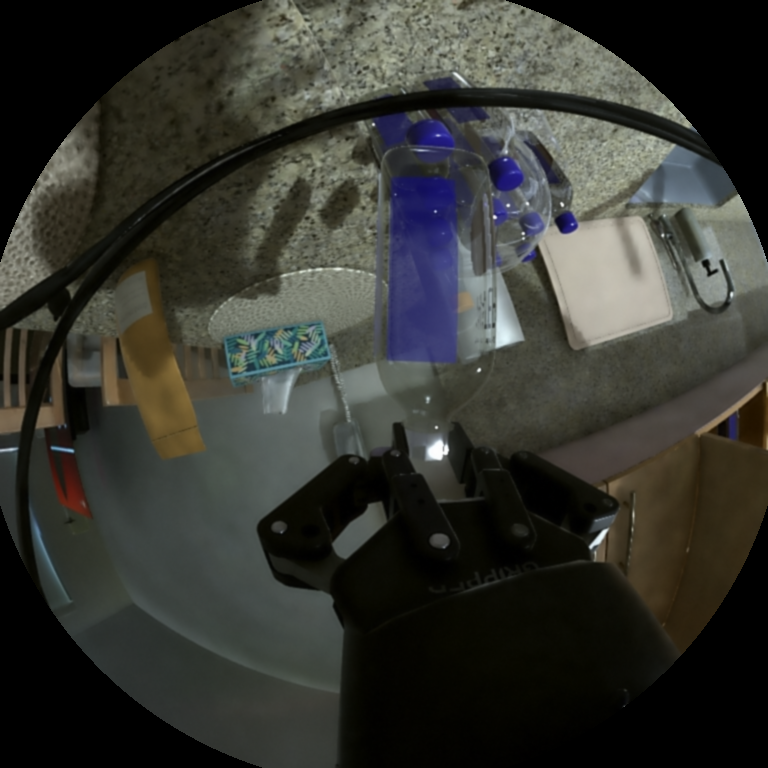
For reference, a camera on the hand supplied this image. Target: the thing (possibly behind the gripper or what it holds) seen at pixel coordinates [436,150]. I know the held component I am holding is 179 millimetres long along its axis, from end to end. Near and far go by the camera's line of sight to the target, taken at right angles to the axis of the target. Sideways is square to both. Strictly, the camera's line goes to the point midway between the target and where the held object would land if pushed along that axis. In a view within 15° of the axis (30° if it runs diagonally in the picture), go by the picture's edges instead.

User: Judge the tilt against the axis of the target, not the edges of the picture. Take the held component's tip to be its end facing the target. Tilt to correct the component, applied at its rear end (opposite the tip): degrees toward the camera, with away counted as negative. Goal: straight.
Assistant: 3°

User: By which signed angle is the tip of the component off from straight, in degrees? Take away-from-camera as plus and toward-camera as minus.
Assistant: -3°

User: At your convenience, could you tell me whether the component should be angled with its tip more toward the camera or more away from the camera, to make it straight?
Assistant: Away

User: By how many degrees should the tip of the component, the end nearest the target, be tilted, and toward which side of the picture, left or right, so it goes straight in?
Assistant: 20° to the left

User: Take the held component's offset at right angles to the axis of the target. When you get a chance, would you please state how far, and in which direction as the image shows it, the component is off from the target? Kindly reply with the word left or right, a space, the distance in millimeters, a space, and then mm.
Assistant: left 9 mm

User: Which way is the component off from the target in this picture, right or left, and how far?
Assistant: Left, 9 mm
